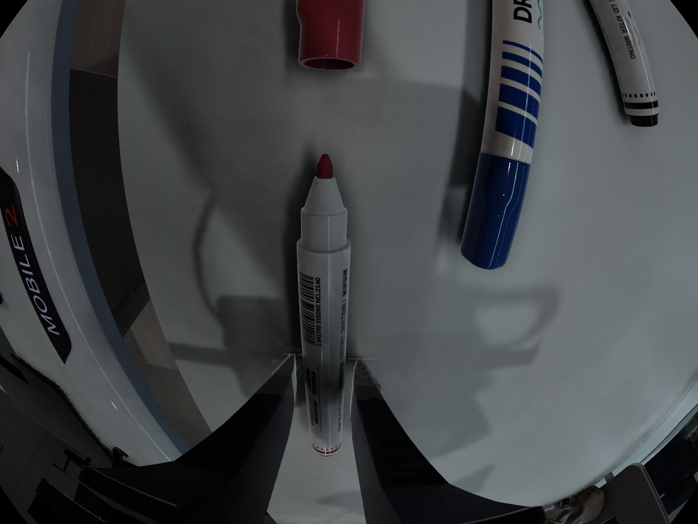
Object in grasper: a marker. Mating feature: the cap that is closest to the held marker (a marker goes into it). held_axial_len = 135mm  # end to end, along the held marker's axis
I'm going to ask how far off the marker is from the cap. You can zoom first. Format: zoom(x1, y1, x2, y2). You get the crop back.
zoom(180, 20, 430, 270)
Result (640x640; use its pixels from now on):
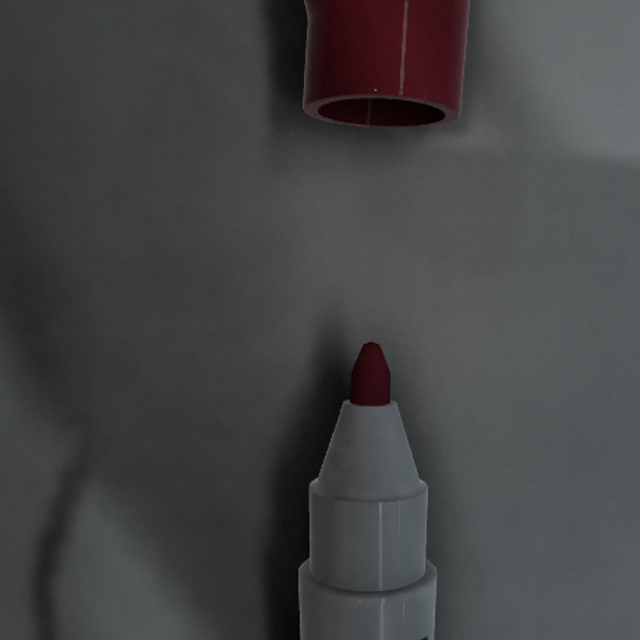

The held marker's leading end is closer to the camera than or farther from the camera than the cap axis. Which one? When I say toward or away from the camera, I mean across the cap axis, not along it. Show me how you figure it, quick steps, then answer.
Leading end at [371, 341], cap at [381, 112]
Gap along the axis ≈ 23.0 mm
Pushed straight in, it lands at [385, 109]
Its miss has a component of 4.0 px closer to the camera
Scale that way ≈ 2.29 px/mm
Offset = 4.0 / 2.29 = 1.7 mm
So: closer

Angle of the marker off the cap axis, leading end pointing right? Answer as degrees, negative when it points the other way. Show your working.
Leading end at [371, 341]
20 mm back along its center line: [367, 536]
If it were straight, that would be at [364, 536]
The difference has a component of 3.5 px right
At about 9.65 px/mm, that's 3.5 / 9.65 = 0.4 mm
Its rear end leans asin(0.4 / 20) = 1° that way, so its leading end points left
So: -1
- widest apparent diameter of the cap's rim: 128 px
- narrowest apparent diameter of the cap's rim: 27 px
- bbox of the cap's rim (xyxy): [317, 97, 444, 125]
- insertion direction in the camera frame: [0.06, -0.90, -0.44]
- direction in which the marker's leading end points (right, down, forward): [0.04, -0.90, -0.44]
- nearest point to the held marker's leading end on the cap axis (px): [368, 340]
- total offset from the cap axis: 1.8 mm
